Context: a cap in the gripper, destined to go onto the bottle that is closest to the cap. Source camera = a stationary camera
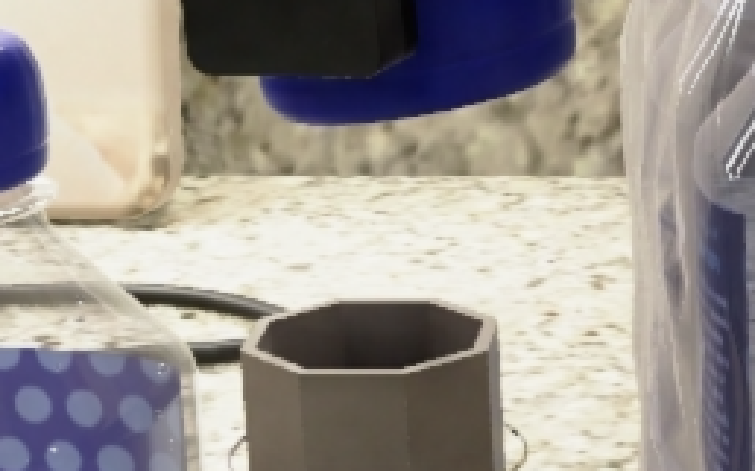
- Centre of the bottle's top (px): (369, 334)
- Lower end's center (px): (422, 84)
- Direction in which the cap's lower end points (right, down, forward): [0.21, 0.96, 0.18]
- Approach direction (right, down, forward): [0.10, 0.97, 0.23]
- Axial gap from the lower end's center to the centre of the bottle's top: 25.1 mm
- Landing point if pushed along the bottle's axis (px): (435, 324)
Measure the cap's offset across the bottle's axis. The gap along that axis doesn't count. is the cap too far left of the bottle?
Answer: no
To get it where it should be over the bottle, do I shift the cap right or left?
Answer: left
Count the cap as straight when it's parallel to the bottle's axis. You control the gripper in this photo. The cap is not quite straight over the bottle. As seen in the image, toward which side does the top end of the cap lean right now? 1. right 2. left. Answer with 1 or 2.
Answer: 2
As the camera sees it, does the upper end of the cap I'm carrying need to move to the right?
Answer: Yes
